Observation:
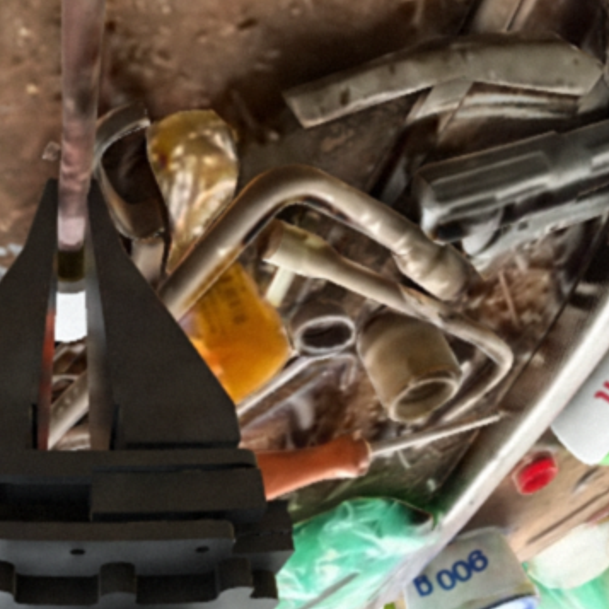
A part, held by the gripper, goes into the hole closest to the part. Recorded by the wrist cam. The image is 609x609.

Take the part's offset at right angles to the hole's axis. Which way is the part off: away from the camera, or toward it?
away
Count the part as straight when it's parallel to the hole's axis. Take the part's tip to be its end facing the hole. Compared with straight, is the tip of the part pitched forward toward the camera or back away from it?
The tip is pitched back away from the camera.
